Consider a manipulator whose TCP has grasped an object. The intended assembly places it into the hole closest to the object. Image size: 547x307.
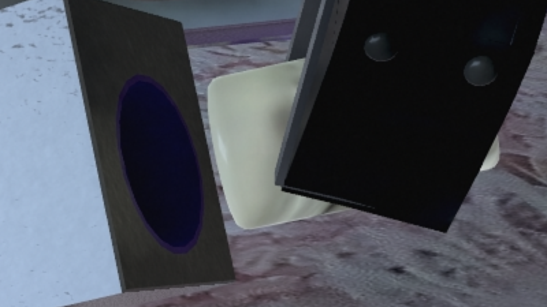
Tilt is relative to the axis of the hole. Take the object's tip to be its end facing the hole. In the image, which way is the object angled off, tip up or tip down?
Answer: Tip up
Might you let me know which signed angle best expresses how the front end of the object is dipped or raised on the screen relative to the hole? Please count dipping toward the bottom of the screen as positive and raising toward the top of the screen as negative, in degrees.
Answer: -3°
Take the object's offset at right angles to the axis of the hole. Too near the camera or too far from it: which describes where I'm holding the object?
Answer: Too near the camera.
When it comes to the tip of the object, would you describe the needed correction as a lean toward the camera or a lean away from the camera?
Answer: Away
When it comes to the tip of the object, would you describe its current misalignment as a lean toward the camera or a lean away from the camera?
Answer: Toward
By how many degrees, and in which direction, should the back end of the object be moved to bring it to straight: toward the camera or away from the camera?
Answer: 16°, toward the camera
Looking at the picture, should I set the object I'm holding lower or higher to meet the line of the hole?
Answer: higher
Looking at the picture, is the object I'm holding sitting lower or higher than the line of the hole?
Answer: lower
